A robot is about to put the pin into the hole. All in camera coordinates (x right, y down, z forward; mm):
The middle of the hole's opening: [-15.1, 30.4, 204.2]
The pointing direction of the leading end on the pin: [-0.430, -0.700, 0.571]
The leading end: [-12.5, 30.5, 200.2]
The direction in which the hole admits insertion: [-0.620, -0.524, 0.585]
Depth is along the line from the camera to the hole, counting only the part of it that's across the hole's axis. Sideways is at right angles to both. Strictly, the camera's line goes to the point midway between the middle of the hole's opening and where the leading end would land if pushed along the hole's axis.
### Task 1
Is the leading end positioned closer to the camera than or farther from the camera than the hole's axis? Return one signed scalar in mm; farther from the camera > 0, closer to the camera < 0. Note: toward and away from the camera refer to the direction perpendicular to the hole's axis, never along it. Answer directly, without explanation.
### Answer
-2.3
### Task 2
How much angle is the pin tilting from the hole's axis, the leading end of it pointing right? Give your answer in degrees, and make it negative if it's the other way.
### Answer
14.7
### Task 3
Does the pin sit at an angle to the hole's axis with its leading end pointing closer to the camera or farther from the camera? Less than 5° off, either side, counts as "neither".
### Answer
neither
